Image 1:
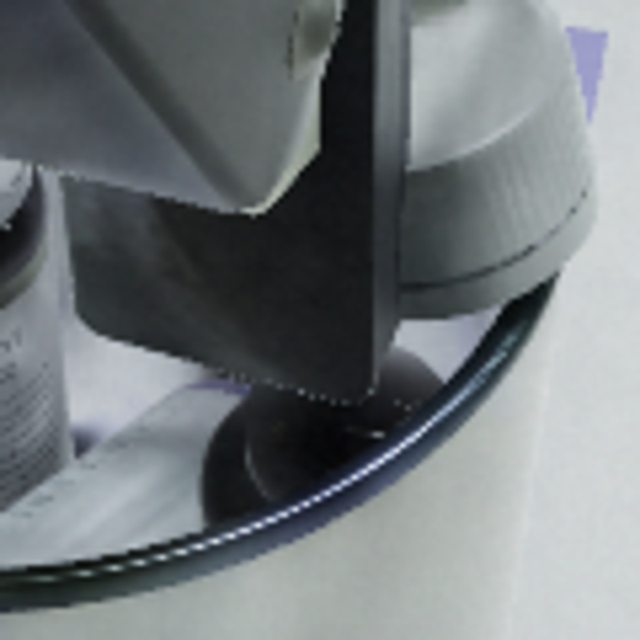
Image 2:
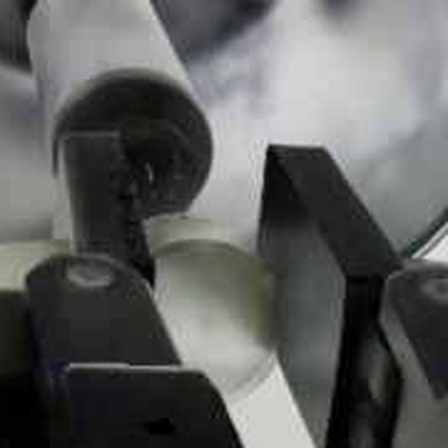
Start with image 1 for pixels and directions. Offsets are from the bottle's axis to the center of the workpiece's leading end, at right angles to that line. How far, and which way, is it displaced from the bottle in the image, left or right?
6 mm right
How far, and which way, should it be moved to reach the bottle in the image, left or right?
6 mm left
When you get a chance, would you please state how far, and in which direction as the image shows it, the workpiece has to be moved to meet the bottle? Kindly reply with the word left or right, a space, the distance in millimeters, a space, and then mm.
left 6 mm
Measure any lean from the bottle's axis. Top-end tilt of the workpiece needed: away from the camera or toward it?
The top end needs tilting 3° toward the camera.
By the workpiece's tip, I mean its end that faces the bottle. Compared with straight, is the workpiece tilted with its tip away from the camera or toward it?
It's tilted with its tip toward the camera.
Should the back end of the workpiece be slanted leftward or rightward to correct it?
It should be slanted rightward.
